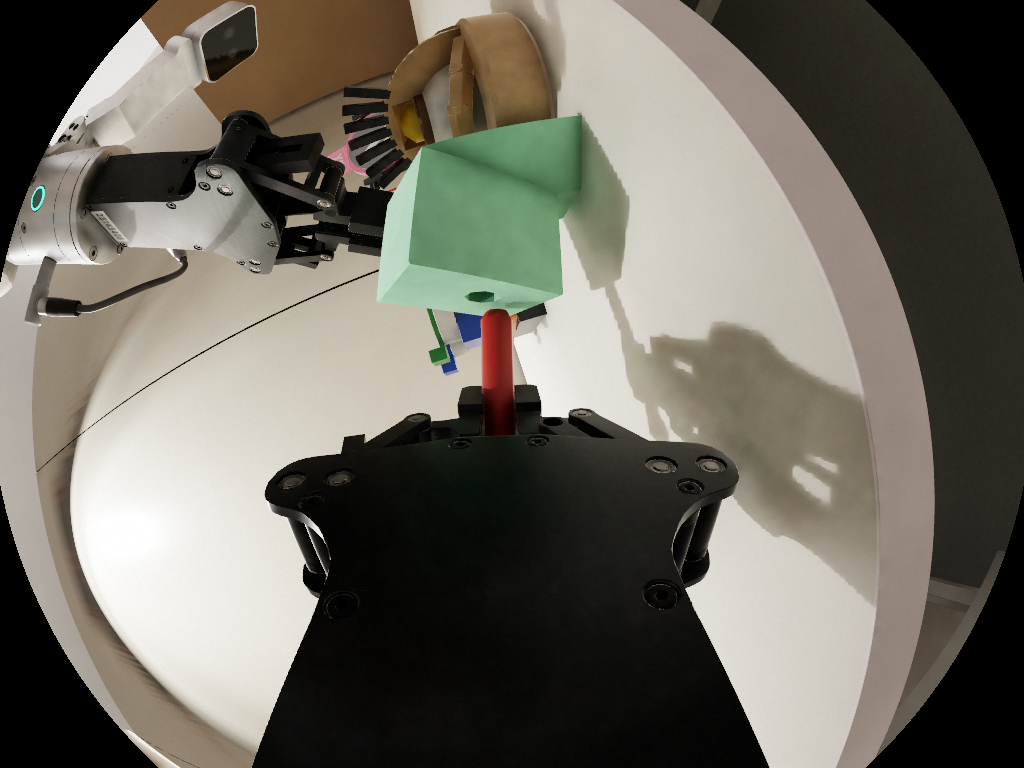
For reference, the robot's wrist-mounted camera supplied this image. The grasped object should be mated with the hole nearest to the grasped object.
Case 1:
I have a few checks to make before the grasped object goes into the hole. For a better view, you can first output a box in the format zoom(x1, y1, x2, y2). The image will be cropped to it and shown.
zoom(390, 240, 570, 420)
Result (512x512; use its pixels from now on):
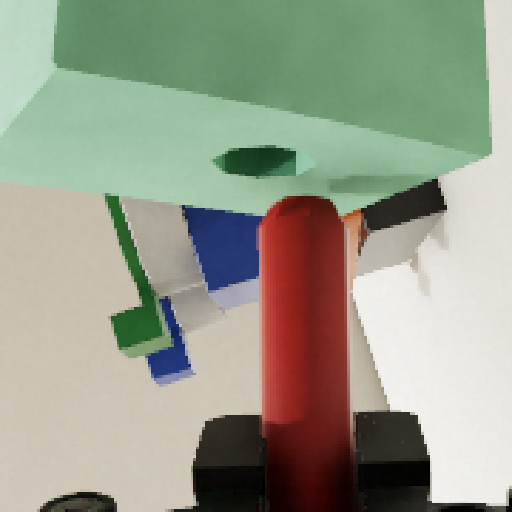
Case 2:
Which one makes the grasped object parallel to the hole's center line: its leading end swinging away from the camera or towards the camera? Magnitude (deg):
Towards, 1°
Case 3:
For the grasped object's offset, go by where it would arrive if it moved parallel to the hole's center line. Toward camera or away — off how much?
9.0 mm away from the camera.
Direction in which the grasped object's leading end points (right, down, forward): [-0.03, -1.00, 0.10]
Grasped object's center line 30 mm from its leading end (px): x=308, y=455
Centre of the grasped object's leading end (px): x=303, y=203
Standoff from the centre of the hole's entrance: 2.2 mm
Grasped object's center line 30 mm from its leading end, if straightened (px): x=304, y=455
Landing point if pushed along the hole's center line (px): x=303, y=186
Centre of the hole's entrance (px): x=264, y=162
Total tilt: 1°
